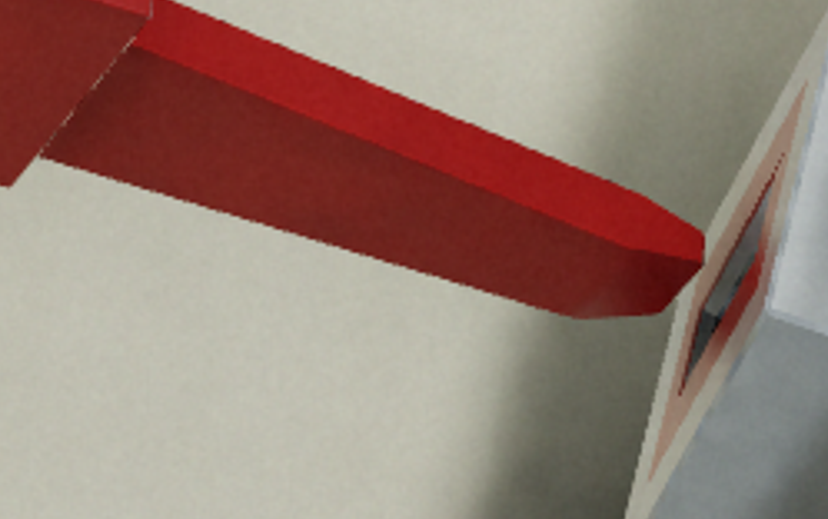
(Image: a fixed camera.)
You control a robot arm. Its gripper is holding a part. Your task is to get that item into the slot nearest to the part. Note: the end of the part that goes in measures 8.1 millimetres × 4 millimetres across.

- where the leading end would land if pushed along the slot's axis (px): [718, 288]
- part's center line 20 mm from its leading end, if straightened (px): [326, 156]
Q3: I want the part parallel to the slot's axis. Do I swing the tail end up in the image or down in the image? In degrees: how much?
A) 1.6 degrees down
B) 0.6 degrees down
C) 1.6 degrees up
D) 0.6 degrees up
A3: C
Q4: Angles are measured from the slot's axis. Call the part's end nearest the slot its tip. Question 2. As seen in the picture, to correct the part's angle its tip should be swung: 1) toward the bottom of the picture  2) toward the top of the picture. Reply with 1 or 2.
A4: 1
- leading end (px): [682, 276]
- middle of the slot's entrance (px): [729, 282]
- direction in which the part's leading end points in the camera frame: [0.90, 0.26, 0.35]
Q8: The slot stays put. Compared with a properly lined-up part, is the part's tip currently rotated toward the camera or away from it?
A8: The tip is rotated 14.6° away from the camera.
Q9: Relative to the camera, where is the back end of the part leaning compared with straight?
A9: Toward the camera
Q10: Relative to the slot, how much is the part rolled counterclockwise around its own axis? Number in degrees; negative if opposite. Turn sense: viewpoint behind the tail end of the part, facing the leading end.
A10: 2.8
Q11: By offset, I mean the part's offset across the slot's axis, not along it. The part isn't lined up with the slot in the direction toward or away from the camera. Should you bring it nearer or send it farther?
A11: Nearer
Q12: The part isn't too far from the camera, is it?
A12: Yes, it is.
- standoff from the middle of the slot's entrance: 2.0 mm
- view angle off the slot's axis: 83.6 degrees
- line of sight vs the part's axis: 69.2 degrees
